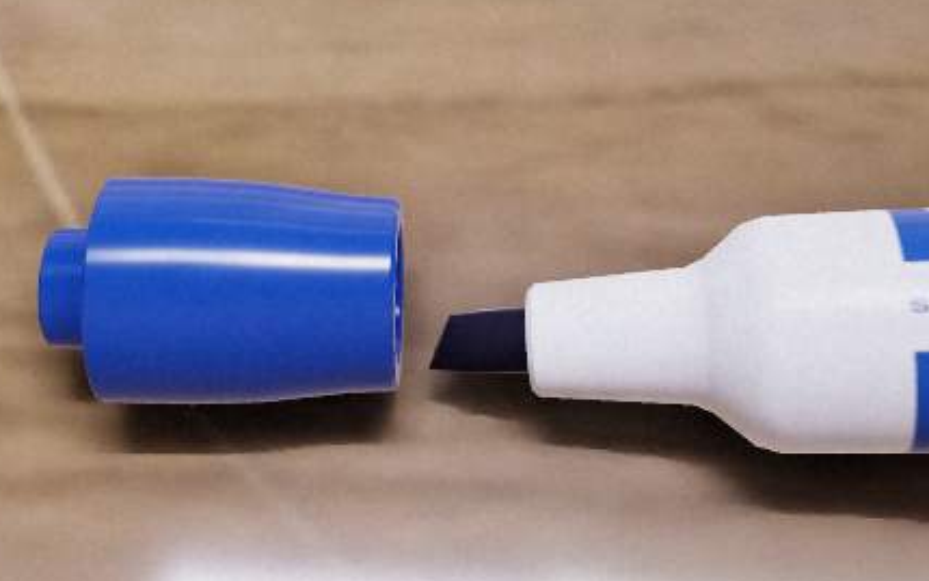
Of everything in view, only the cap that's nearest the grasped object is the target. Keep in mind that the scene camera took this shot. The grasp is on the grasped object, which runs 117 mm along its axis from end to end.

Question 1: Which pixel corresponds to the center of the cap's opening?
(399, 293)
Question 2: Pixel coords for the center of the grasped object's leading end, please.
(425, 352)
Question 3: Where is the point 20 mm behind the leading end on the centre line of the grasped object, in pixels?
(677, 346)
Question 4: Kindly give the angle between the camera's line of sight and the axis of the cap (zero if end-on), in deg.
87
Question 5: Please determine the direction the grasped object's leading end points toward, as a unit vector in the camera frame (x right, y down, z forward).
[-0.98, 0.06, 0.18]
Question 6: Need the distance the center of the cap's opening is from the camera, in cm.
12.3 cm
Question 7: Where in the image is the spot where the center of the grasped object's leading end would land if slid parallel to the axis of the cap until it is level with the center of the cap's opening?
(399, 352)
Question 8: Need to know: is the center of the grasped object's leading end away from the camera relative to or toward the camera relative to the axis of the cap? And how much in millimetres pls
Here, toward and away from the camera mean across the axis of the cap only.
Hard to tell from this view: probably between 2.0 mm toward and 10.0 mm away. A closer look or another angle would help.
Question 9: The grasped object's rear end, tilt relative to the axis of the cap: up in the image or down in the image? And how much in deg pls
3° up
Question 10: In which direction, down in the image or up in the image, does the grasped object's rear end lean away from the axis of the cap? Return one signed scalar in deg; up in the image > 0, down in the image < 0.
3
